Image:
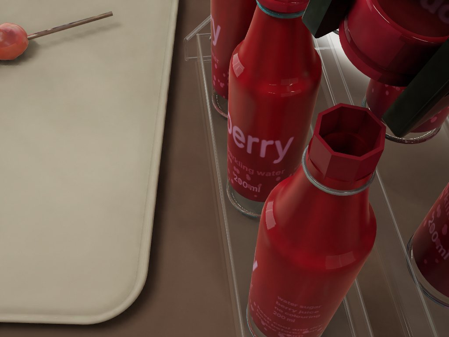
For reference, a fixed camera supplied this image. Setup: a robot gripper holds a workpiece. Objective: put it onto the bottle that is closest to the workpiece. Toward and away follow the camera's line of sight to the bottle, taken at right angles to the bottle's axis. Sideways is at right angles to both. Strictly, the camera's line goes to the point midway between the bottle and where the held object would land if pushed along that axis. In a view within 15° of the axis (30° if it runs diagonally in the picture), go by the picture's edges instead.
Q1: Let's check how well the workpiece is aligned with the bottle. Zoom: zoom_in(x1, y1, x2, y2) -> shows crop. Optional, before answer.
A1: zoom_in(209, 0, 449, 240)
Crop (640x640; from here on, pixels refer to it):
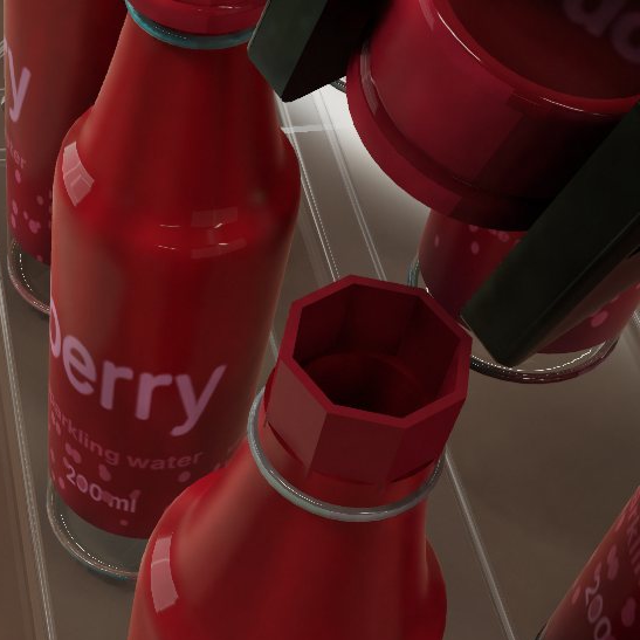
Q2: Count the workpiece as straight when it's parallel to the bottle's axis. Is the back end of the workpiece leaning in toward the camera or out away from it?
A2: toward
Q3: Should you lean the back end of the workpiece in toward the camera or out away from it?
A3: away
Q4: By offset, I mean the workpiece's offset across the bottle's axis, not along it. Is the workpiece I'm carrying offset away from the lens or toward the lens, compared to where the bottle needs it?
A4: It's offset away from the lens.
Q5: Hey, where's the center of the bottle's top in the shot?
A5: (377, 348)
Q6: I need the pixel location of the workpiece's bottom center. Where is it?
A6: (484, 108)
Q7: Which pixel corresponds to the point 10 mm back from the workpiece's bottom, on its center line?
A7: (531, 42)
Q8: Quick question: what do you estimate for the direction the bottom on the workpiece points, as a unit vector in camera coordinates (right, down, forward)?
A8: [-0.14, 0.39, 0.91]
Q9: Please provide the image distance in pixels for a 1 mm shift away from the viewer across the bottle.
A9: 6.3
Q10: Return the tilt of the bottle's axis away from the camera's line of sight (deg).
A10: 41
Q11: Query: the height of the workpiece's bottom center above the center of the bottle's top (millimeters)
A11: 36.1
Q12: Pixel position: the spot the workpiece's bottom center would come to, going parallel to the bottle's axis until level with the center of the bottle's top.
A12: (402, 334)
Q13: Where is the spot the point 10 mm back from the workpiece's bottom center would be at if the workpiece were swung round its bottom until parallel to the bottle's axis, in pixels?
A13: (514, 26)
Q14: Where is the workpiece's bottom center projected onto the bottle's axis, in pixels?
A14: (454, 123)
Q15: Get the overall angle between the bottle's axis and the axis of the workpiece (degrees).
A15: 13
